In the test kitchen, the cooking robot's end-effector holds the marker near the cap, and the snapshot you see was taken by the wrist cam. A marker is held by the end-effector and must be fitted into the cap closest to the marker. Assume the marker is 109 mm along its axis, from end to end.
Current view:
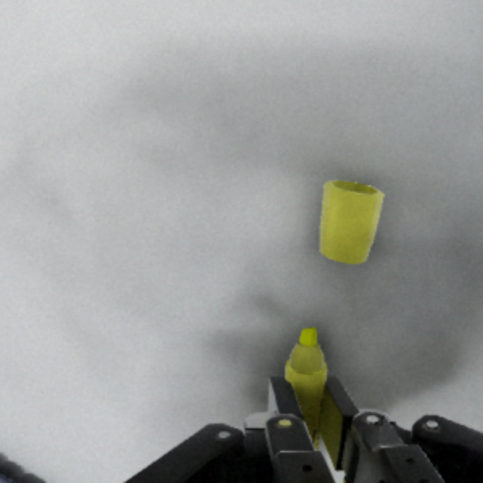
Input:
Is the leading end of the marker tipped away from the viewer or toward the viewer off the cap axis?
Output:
Away
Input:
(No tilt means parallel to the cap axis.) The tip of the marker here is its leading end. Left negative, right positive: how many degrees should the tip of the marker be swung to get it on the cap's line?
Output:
7°
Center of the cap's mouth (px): (343, 254)
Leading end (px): (310, 326)
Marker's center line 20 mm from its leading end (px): (307, 375)
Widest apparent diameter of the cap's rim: 43 px
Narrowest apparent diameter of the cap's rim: 15 px
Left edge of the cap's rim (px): (321, 250)
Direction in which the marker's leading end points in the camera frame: [-0.03, -0.92, -0.38]
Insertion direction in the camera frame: [0.04, -0.83, -0.55]
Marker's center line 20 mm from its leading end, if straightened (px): (301, 369)
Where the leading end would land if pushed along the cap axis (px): (323, 251)
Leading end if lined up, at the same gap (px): (328, 327)
